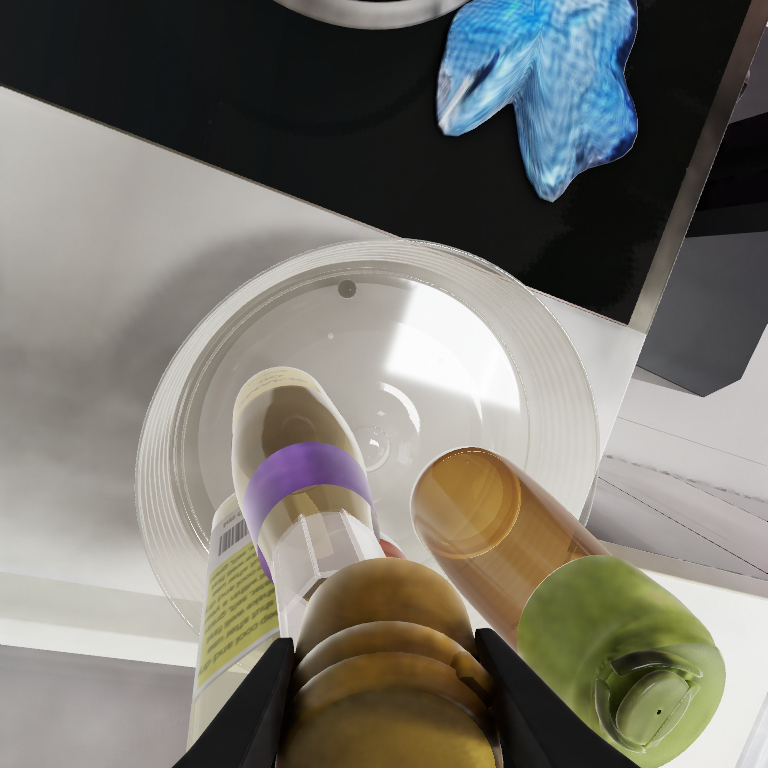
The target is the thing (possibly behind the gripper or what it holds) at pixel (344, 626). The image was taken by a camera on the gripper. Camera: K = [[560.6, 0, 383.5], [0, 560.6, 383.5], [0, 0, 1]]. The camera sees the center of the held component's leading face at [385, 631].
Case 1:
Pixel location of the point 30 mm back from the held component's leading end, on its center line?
[389, 761]

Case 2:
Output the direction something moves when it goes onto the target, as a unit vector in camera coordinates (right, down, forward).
[-0.24, -0.19, 0.95]

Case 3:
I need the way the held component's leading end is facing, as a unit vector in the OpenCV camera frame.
[-0.02, -0.22, 0.98]

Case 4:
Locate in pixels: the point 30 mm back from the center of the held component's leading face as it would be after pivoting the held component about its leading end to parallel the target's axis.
[434, 752]

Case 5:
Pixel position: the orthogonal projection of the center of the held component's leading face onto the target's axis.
[351, 648]

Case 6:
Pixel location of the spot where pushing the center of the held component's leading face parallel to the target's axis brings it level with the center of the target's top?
[377, 610]

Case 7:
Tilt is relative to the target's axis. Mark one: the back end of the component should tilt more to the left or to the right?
right

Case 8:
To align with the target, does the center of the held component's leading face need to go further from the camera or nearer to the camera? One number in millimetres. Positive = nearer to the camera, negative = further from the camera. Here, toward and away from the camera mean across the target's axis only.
-0.5

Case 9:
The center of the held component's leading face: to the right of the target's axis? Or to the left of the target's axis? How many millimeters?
right, 7.5 mm

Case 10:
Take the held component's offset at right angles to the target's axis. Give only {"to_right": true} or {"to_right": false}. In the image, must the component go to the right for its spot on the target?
{"to_right": false}

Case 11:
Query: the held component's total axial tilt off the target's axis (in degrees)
13°
